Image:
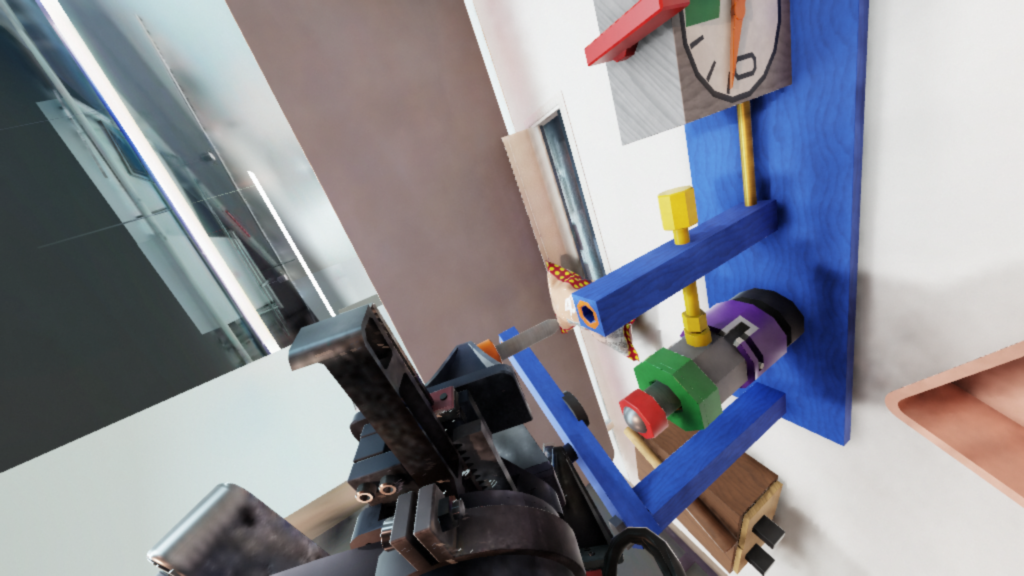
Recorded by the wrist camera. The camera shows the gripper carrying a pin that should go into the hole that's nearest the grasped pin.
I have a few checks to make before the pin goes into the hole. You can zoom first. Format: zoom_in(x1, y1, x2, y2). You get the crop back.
zoom_in(500, 260, 620, 380)
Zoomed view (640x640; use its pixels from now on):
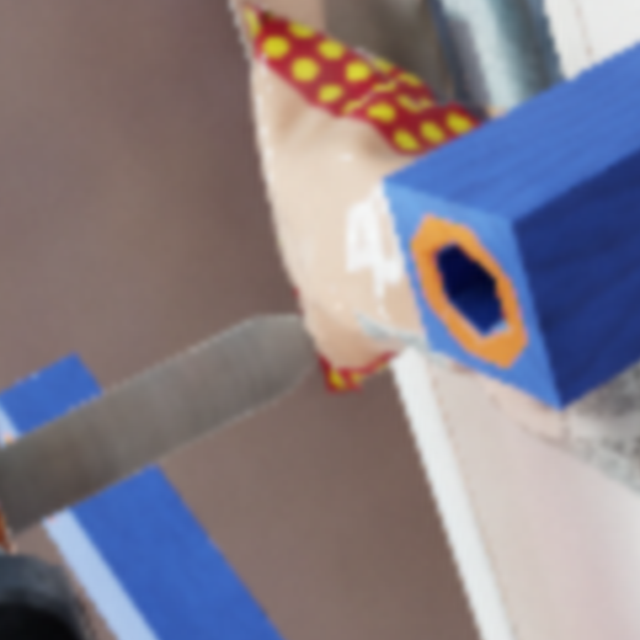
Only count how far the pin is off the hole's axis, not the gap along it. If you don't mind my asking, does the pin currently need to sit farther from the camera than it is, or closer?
closer
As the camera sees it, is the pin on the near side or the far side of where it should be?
the far side
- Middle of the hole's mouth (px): [466, 291]
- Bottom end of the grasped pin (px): [304, 338]
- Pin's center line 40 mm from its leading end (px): [14, 487]
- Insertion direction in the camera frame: [0.85, -0.42, 0.31]
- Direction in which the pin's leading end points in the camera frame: [0.88, -0.40, 0.27]
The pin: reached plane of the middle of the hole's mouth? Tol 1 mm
No
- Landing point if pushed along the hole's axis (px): [439, 262]
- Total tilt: 3 degrees
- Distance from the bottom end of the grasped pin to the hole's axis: 5 mm
